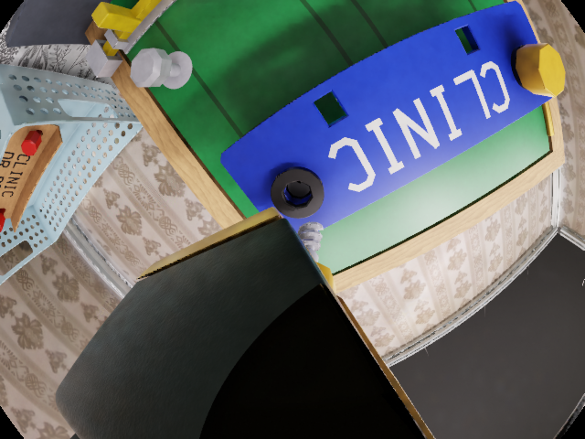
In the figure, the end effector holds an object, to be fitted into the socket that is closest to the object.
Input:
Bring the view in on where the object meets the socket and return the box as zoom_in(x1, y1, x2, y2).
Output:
zoom_in(270, 160, 380, 270)
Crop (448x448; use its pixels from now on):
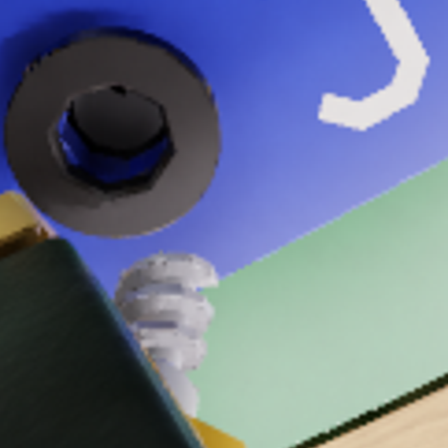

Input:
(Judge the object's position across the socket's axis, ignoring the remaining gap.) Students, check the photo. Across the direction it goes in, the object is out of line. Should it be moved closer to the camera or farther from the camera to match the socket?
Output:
Closer

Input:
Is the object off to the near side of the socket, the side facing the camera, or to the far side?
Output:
far

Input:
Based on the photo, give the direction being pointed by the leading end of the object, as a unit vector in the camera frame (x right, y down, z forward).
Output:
[0.21, -0.61, 0.77]

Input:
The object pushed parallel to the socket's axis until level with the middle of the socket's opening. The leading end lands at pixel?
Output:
(171, 229)

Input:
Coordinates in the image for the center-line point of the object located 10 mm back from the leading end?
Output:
(154, 338)

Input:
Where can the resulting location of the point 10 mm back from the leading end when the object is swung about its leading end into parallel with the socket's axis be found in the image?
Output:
(167, 326)

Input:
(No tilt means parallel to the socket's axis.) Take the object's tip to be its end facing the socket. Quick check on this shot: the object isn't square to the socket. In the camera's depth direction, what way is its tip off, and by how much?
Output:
Toward the camera, 10°

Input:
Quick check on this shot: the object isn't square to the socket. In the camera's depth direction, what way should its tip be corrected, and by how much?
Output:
Away from the camera, 10°

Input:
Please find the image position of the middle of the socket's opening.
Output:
(111, 142)

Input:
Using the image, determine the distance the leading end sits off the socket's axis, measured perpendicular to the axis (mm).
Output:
12 mm
